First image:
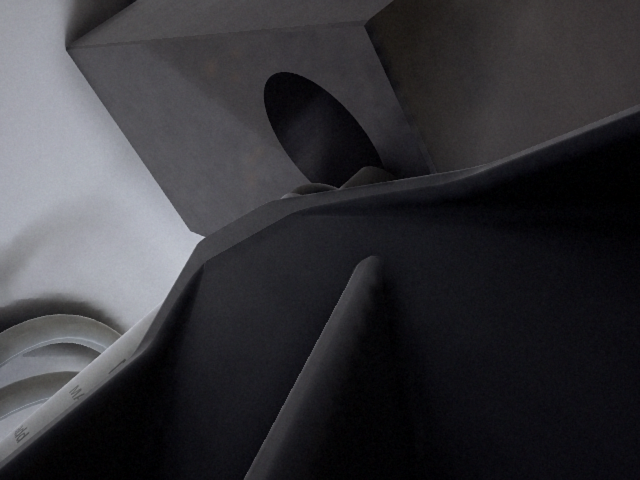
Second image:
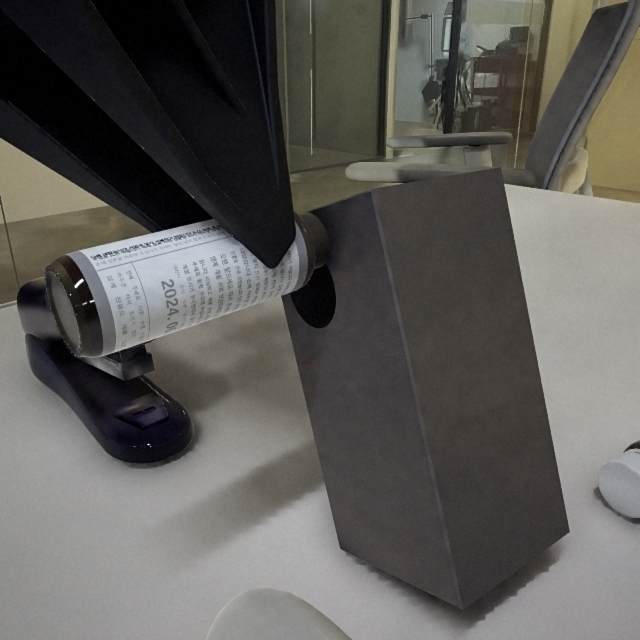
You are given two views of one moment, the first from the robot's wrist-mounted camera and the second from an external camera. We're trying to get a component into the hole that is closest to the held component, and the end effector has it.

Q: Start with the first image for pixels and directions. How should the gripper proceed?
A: Tilt the component's back end 4° toward the viewer, pivoting on its leading end. Move the component 14.1 mm toward the top of the picture and 7.5 mm away from the viewer. Then slide it straight in.
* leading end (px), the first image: (400, 212)
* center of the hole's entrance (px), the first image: (323, 146)
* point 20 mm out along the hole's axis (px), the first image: (222, 232)
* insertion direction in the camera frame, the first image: [0.69, -0.63, 0.35]
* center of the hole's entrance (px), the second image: (310, 287)
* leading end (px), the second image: (311, 240)
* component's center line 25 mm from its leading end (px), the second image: (236, 261)
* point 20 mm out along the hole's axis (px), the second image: (252, 303)
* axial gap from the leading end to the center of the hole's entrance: 1.6 mm
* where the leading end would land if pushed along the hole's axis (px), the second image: (315, 239)
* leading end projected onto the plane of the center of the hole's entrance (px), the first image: (407, 205)

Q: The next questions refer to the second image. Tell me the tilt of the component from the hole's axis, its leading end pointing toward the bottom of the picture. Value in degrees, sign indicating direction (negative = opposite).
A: -3
